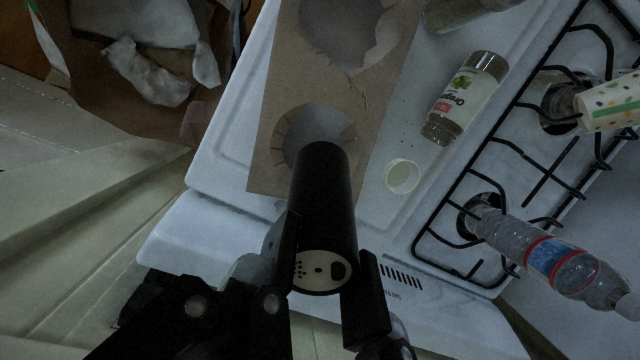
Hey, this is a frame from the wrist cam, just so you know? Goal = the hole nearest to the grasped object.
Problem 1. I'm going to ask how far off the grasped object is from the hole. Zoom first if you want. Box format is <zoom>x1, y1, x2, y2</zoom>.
<zoom>240, 50, 480, 290</zoom>
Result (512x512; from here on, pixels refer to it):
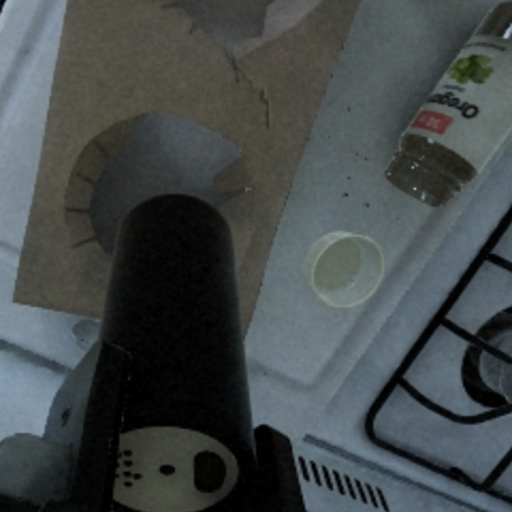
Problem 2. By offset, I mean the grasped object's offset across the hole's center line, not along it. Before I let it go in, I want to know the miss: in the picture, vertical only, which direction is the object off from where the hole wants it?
Down
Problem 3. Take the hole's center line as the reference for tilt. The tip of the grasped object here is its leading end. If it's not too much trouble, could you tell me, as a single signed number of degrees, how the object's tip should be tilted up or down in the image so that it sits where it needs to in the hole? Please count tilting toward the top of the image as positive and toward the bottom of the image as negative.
-15.5°
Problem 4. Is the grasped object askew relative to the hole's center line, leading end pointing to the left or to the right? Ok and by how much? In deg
right, 10.1°
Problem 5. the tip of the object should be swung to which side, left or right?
left
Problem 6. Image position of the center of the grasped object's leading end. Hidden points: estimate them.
(174, 245)
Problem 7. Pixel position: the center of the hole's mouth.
(164, 214)
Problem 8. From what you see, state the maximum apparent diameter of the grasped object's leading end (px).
117 px
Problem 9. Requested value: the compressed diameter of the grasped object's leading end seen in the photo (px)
100 px
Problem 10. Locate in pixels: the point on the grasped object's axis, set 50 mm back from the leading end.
(170, 340)
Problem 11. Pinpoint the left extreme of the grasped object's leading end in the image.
(116, 242)
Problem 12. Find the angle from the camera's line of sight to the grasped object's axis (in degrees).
30.7°
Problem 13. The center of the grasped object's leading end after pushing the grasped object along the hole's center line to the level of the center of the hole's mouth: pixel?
(159, 221)
